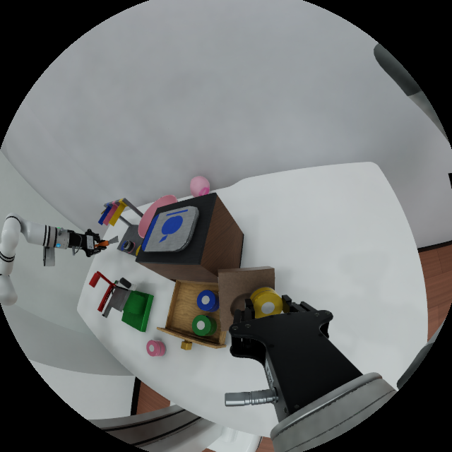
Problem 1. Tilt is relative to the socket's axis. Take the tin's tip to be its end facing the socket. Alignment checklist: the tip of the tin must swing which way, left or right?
left

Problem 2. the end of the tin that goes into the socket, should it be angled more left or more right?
left

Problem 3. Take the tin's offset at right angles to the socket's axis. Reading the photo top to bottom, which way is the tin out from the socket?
Toward the top

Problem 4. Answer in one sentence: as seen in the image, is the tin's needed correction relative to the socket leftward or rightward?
Its needed correction is leftward.

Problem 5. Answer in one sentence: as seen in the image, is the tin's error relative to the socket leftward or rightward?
Its error is rightward.
